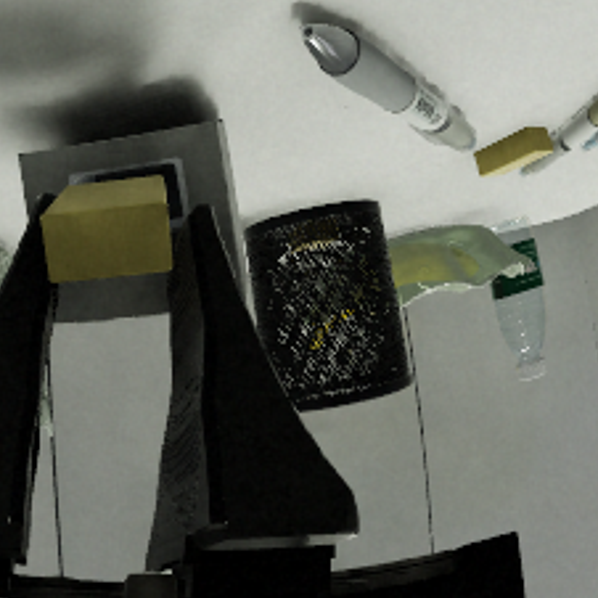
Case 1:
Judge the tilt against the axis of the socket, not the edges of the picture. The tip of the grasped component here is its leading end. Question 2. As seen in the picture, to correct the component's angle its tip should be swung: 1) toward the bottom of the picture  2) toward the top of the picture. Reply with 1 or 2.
1
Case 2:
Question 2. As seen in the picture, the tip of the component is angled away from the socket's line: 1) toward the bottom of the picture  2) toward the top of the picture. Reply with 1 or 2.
2
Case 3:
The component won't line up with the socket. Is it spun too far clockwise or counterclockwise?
It's spun 3° too far clockwise.
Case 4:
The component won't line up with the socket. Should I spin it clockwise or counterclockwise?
Spin it 3° counterclockwise.
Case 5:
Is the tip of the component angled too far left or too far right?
Too far left
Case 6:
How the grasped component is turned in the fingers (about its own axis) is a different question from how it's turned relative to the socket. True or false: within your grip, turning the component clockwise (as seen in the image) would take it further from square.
False
